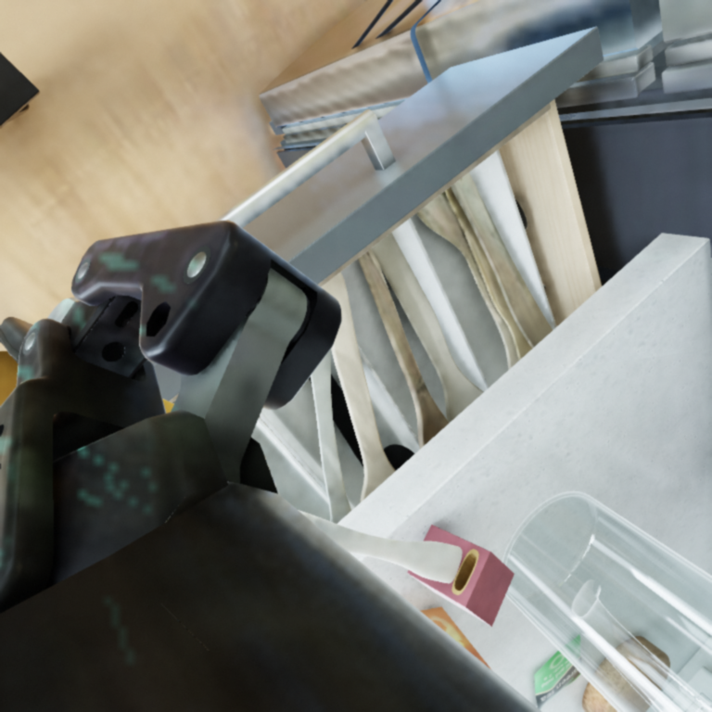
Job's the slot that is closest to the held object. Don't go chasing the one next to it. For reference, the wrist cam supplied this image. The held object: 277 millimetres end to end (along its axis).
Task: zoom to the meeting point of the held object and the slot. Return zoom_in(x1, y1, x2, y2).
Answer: zoom_in(360, 470, 490, 600)
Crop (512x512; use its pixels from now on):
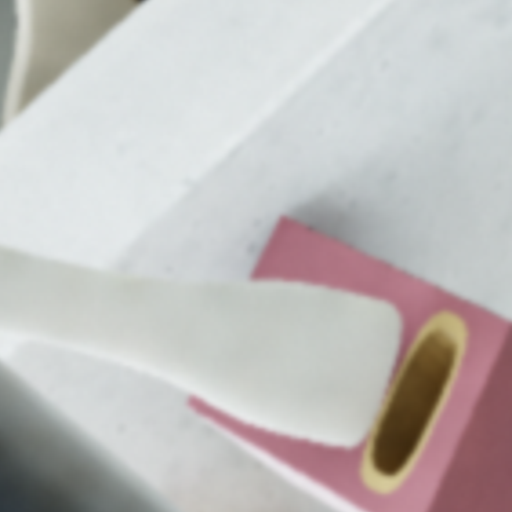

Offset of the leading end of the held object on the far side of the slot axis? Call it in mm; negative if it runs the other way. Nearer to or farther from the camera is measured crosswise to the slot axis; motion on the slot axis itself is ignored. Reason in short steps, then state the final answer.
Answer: Leading end at (377, 376), slot at (414, 401)
Gap along the axis ≈ 7.4 mm
Pushed straight in, it lands at (398, 393)
Its miss has a component of 17.7 px away from the camera
Scale that way ≈ 5.85 px/mm
Offset = 17.7 / 5.85 = 3.0 mm
So: 3.0

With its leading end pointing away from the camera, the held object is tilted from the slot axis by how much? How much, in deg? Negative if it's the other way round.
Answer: 6

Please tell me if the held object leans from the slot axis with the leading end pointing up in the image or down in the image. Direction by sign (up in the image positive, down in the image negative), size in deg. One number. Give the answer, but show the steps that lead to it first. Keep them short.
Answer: Leading end at (377, 376)
50 mm back along its center line: (196, 336)
If it were straight, that would be at (218, 244)
The difference has a component of 85.0 px down in the image
At about 7.27 px/mm, that's 85.0 / 7.27 = 11.7 mm
Its back end leans asin(11.7 / 50) = 14° that way, so its leading end points up in the image
So: 14
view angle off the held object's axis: 30°
